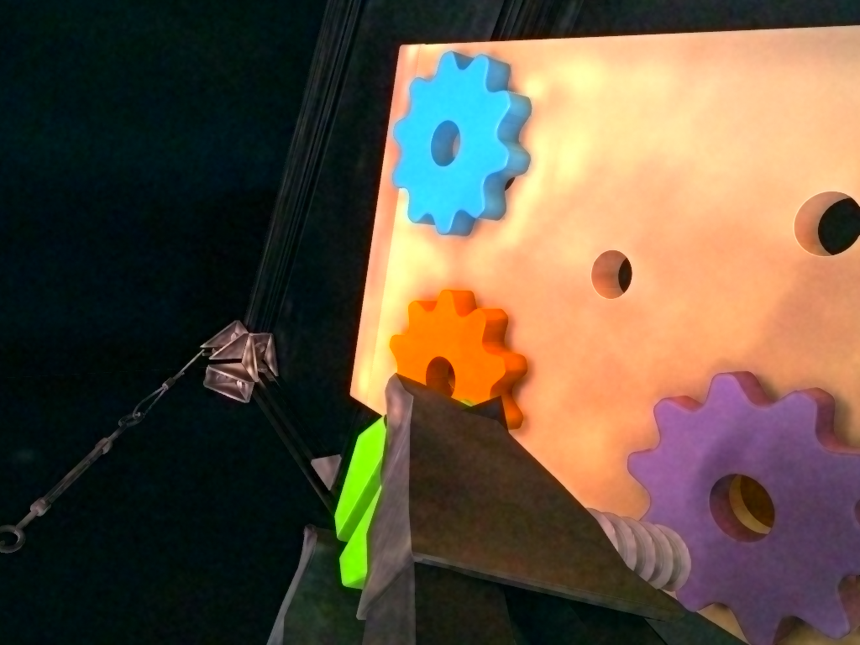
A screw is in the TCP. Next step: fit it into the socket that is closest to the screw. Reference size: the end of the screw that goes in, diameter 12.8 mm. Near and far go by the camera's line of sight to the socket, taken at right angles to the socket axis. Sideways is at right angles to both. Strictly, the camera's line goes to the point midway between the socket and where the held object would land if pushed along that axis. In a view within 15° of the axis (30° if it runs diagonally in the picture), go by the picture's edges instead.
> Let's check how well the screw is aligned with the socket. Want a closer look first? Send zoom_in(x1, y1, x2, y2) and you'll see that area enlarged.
zoom_in(580, 375, 850, 645)
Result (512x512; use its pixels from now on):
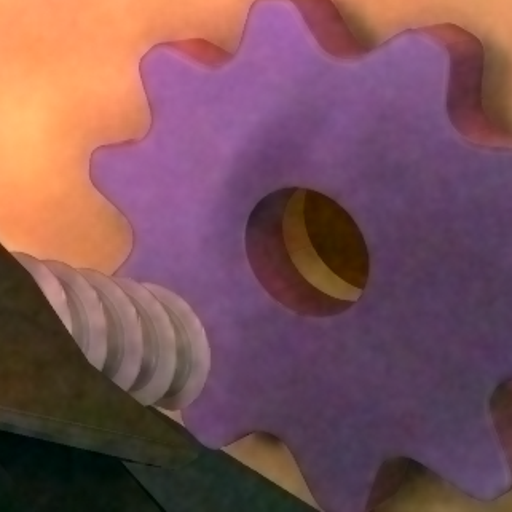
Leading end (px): (173, 350)
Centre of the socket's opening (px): (304, 251)
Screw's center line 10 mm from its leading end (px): (91, 332)
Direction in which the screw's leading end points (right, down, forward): [0.88, 0.29, 0.38]
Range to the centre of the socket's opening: 16.0 cm
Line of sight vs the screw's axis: 46°
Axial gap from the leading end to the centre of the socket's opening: 24 mm
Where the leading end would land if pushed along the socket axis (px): (298, 299)
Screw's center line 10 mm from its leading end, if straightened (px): (111, 375)

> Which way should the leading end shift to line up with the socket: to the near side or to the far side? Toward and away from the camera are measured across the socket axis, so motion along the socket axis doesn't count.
Near side

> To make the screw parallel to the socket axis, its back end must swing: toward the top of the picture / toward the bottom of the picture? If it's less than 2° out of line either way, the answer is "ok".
Down

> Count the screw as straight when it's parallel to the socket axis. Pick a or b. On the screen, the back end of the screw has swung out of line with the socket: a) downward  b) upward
b

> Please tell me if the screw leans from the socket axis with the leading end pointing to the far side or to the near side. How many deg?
5° to the near side

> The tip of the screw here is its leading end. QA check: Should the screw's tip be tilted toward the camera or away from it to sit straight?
The tip should be tilted 5° away from the camera.
